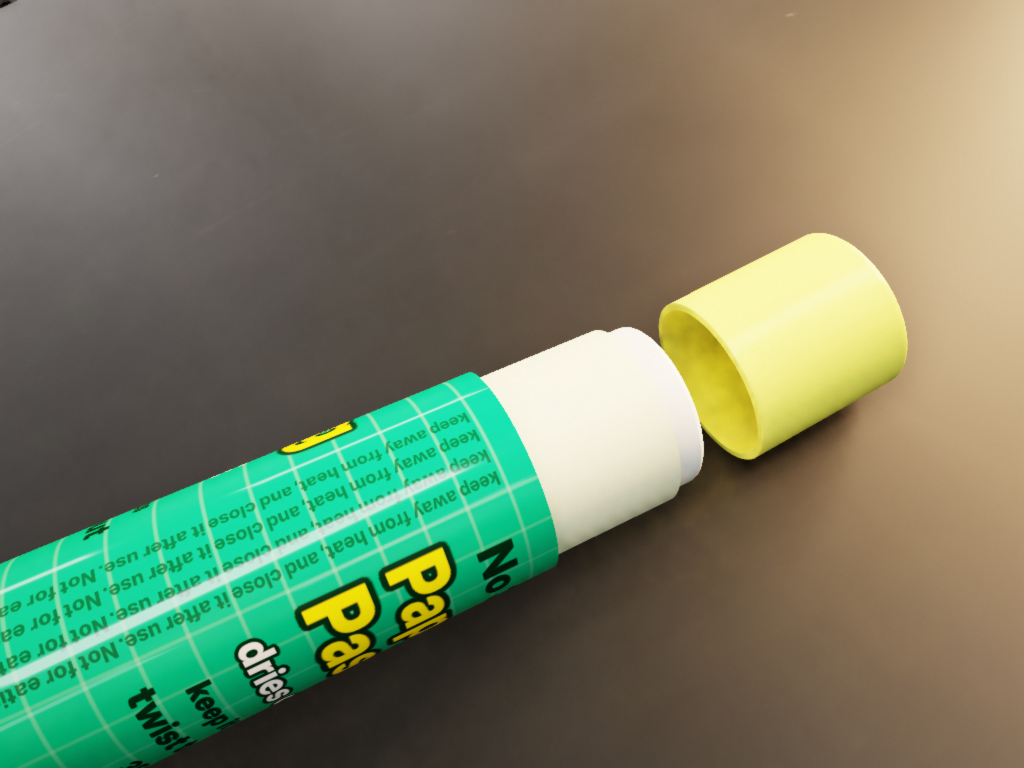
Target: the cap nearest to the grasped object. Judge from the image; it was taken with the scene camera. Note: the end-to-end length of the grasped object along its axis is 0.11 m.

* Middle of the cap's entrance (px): [706, 382]
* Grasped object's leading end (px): [655, 403]
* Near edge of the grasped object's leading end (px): [689, 385]
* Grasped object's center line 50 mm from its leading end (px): [337, 546]
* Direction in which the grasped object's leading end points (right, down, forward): [0.89, -0.37, 0.25]
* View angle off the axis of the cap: 69°
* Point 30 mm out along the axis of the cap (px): [555, 463]
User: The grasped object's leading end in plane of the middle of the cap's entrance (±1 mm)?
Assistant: No
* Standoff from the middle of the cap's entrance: 0.0153 m
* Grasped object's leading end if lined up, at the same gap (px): [631, 423]
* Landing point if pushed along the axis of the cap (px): [741, 357]
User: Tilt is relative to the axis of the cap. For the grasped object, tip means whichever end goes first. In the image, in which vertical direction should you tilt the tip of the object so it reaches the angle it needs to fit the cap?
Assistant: Up
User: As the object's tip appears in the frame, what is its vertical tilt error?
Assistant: Tip tilted down
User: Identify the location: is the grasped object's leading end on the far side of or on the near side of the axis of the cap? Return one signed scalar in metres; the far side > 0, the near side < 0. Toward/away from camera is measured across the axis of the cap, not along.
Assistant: -0.0174
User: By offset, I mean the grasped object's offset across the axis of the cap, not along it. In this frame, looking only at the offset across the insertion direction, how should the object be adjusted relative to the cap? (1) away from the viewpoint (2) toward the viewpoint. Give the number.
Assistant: 1
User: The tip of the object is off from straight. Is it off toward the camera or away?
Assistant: away
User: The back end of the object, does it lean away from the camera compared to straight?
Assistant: No
